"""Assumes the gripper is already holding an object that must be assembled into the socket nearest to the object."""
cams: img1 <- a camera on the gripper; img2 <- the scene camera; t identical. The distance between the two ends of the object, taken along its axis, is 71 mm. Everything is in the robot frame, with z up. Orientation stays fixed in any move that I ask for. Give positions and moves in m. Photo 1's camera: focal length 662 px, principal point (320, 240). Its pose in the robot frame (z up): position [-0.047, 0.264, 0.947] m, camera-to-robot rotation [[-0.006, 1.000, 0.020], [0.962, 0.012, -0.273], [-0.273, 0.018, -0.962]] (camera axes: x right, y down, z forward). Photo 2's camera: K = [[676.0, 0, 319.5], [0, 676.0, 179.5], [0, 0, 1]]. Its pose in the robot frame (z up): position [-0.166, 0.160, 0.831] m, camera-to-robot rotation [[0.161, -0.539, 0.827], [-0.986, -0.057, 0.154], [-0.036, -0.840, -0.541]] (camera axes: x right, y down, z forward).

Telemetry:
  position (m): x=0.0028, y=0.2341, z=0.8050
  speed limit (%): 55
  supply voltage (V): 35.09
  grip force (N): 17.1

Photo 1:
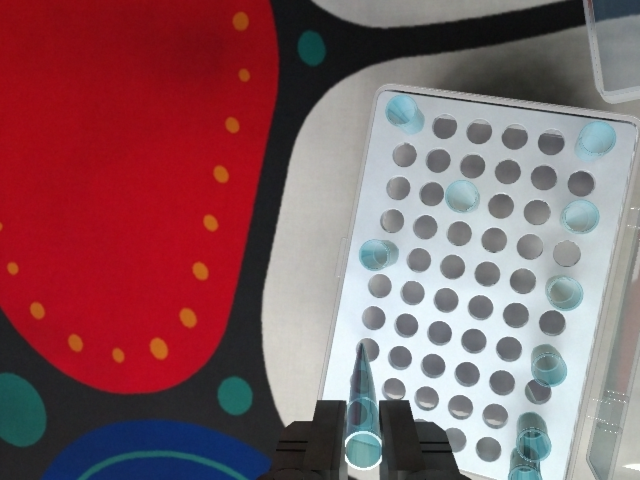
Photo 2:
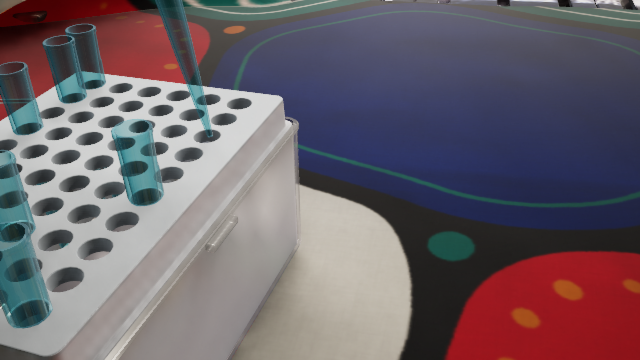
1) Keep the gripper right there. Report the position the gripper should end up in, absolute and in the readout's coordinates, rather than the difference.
x=0.0028, y=0.2341, z=0.8050

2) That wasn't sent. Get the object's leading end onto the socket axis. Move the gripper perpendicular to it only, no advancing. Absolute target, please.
x=0.0045, y=0.2358, z=0.8050
